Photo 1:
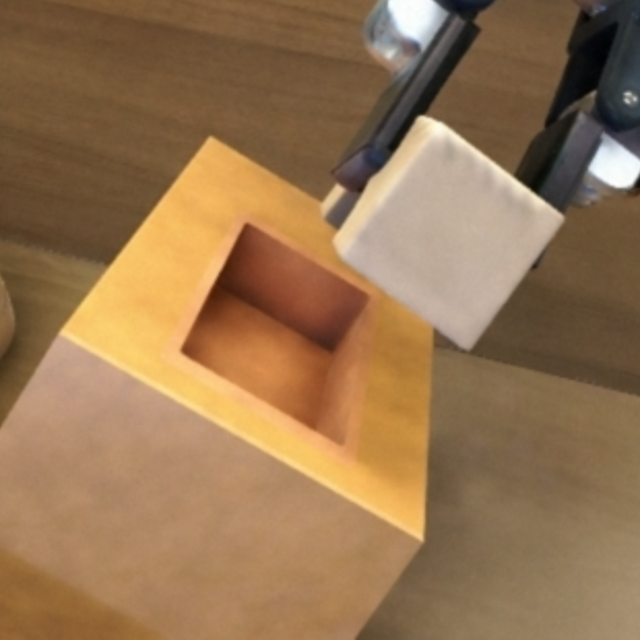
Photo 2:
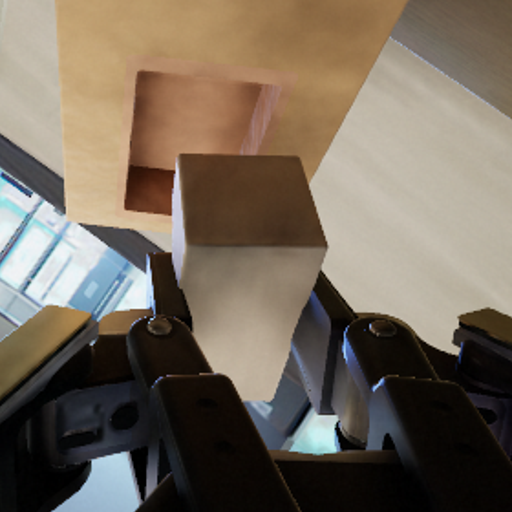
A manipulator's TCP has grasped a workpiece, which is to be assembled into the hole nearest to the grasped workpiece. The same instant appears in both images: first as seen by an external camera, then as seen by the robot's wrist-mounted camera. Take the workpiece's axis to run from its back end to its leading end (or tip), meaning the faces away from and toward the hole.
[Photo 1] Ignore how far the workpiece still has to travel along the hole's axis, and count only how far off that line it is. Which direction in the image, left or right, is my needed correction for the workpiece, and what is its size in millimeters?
Left, 10.7 mm
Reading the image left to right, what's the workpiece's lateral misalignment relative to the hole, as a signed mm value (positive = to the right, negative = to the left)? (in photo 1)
+10.7 mm
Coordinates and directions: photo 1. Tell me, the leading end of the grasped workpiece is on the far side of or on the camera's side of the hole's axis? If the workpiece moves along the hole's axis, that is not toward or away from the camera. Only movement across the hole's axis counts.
camera's side
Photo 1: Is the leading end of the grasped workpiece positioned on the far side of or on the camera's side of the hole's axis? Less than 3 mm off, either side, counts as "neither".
camera's side
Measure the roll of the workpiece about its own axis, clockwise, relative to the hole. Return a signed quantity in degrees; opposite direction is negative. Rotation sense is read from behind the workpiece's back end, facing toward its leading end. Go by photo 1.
-1
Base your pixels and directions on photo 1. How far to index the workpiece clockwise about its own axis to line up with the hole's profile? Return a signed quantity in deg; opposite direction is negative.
1
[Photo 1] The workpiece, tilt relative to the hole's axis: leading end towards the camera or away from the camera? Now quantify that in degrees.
towards, 16°
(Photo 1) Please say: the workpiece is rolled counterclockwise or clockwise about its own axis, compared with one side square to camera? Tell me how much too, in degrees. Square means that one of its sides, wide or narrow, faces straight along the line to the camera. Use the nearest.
counterclockwise, 12°
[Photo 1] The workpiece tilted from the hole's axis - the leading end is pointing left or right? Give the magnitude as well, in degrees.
left, 3°
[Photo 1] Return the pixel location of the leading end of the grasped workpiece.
[383, 272]
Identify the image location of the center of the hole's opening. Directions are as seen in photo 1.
[288, 319]
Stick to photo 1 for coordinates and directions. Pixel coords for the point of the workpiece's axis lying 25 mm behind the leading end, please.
[459, 170]
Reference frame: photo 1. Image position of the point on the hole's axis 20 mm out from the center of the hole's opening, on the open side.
[339, 242]
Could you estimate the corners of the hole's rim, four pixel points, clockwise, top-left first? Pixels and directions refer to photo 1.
[246, 221], [371, 295], [343, 447], [178, 352]
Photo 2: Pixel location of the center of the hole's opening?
[190, 157]
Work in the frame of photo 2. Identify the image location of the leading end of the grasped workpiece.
[221, 241]
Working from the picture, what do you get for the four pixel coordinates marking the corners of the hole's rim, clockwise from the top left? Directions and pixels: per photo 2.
[136, 69], [283, 86], [230, 222], [123, 210]
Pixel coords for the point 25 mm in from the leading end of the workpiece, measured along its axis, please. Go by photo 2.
[233, 319]
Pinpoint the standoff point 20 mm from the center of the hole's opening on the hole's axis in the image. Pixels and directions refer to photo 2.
[186, 221]
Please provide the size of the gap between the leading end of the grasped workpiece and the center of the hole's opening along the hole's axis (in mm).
21.7 mm
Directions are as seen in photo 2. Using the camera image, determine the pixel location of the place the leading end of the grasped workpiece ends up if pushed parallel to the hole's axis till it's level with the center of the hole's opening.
[223, 173]
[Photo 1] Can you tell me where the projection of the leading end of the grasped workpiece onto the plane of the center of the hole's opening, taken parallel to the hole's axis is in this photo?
[326, 357]
